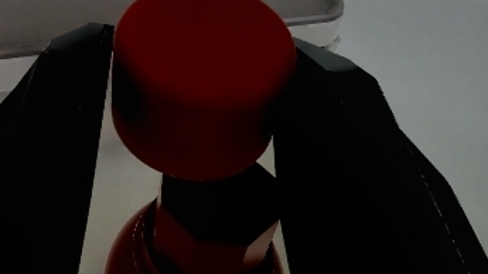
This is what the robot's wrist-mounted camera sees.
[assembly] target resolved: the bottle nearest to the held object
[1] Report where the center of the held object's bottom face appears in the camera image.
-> [192, 110]

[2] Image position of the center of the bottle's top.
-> [220, 189]

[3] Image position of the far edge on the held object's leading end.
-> [208, 54]

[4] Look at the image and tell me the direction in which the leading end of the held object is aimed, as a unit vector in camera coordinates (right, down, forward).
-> [-0.08, 0.72, 0.69]

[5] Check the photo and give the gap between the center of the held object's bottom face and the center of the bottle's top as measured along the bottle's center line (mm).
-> 16.8 mm

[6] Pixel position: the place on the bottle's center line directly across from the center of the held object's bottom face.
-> [236, 133]

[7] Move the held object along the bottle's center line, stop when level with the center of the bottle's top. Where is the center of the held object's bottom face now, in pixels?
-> [181, 167]

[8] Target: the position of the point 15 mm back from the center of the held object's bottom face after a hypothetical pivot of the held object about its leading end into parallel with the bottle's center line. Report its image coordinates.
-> [205, 49]

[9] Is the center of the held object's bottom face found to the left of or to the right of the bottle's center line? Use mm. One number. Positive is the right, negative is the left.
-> -8.8

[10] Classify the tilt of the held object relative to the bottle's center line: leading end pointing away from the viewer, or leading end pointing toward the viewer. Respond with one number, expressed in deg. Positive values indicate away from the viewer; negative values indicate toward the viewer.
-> 5.9

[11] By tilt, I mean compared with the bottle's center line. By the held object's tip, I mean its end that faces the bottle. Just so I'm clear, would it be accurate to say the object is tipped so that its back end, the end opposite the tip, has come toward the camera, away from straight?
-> Yes

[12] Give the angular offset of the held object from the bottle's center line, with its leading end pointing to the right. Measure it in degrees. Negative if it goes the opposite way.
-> 0.2

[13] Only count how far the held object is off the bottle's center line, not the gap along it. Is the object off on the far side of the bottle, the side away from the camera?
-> Yes

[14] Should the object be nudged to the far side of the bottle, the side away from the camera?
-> No

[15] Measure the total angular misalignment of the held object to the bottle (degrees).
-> 5.9 degrees
